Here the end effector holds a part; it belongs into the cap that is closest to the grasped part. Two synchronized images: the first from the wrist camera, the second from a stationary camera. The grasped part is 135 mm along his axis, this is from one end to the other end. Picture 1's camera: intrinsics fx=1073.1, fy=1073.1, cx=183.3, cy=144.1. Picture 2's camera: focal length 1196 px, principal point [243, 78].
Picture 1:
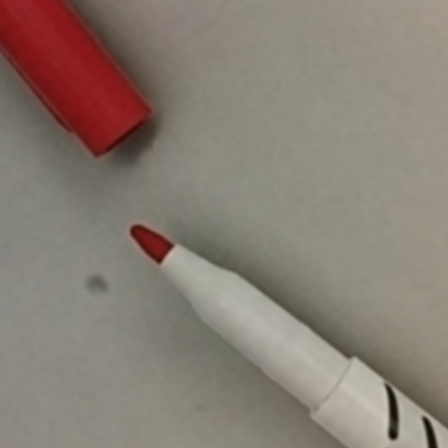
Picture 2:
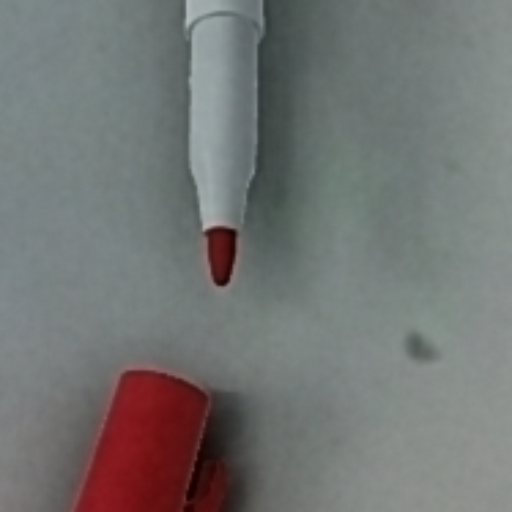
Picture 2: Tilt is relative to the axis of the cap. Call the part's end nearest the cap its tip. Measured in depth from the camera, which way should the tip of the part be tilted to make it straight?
Away from the camera
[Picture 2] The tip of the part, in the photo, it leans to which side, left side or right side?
right
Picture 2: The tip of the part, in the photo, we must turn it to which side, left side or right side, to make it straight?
left
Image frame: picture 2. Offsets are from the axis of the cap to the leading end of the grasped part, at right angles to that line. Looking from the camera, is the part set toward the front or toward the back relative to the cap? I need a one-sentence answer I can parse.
It is set toward the front.
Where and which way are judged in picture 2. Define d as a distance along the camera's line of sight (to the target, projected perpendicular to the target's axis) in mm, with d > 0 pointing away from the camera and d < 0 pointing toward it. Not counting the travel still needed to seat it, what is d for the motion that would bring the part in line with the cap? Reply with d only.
8.0
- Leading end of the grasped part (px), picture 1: [131, 226]
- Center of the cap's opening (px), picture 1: [125, 136]
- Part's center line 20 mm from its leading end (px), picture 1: [243, 315]
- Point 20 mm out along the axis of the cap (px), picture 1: [212, 242]
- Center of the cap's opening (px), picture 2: [165, 387]
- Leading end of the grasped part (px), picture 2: [221, 286]
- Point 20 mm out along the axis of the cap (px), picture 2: [212, 234]
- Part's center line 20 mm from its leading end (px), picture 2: [223, 134]
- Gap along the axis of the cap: 0.0107 m
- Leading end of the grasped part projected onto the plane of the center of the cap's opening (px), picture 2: [195, 374]
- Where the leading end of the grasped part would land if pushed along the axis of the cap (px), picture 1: [83, 168]
